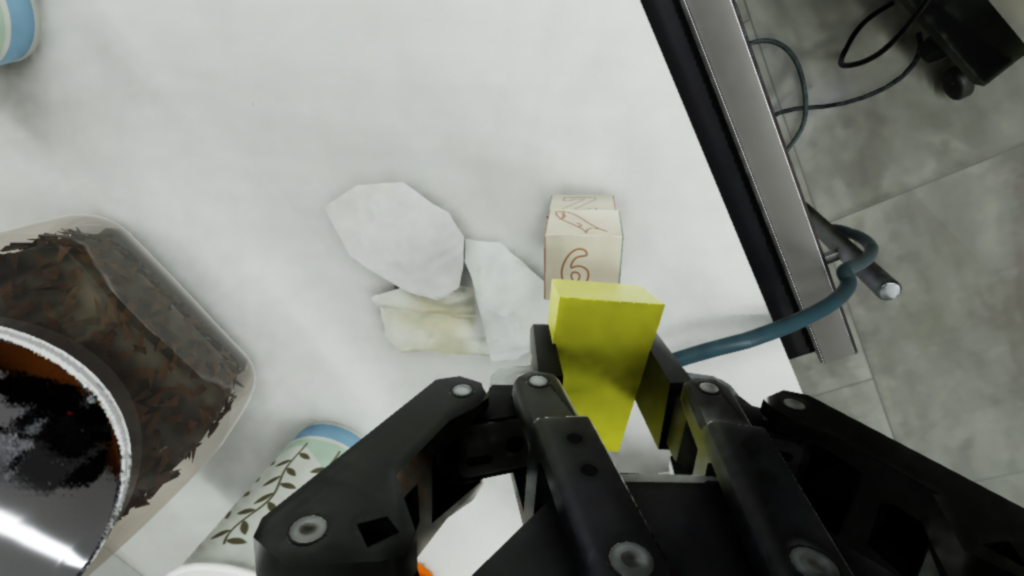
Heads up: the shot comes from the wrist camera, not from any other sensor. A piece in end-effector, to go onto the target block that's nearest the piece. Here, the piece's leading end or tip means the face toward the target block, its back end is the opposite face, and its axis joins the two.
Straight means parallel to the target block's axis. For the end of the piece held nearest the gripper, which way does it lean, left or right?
right

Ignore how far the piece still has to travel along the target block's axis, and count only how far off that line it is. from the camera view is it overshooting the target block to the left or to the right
to the right

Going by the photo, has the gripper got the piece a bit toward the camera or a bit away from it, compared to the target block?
A bit away from the camera, 17 mm.

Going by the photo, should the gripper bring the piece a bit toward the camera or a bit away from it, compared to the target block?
A bit toward the camera, 17 mm.

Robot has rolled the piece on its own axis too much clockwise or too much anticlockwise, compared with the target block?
clockwise

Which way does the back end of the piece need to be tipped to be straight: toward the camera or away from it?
The back end needs to be tipped away from the camera.

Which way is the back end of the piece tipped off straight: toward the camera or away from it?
The back end is tipped toward the camera.

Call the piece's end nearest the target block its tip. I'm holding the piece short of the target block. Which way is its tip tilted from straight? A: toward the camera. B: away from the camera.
B
